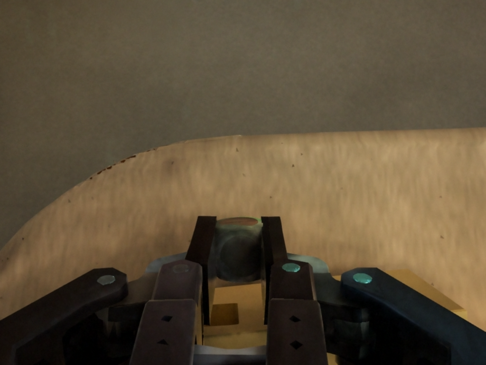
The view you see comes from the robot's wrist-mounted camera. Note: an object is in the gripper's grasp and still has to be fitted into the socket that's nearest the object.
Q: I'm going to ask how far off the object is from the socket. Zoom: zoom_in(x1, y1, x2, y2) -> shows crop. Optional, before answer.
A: zoom_in(100, 125, 340, 365)
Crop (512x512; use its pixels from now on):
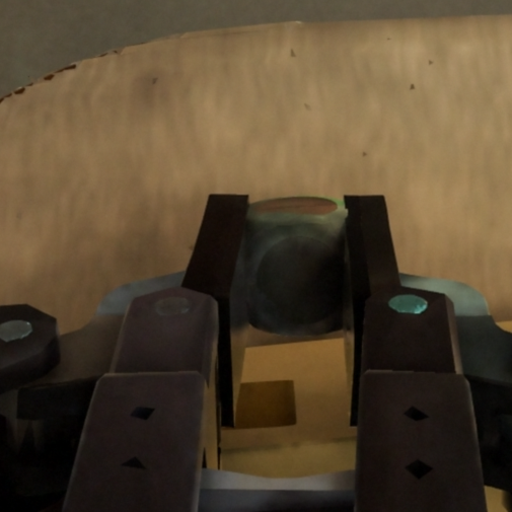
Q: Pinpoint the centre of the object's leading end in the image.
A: (303, 318)
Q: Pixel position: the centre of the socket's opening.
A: (229, 405)
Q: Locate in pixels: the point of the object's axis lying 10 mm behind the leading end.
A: (297, 260)
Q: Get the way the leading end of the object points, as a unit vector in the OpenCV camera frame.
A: [0.09, 0.98, 0.18]
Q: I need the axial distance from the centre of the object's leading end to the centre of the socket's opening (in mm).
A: 14
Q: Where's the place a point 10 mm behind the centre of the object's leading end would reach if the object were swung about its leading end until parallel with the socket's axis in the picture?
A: (297, 258)
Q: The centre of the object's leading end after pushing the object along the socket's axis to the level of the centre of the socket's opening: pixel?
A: (311, 402)
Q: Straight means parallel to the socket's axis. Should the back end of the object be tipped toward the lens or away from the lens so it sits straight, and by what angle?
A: Away from the lens, 5°
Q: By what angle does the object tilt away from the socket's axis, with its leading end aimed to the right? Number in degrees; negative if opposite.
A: 0
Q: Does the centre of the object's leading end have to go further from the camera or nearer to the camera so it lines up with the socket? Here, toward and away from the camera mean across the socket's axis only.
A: Further
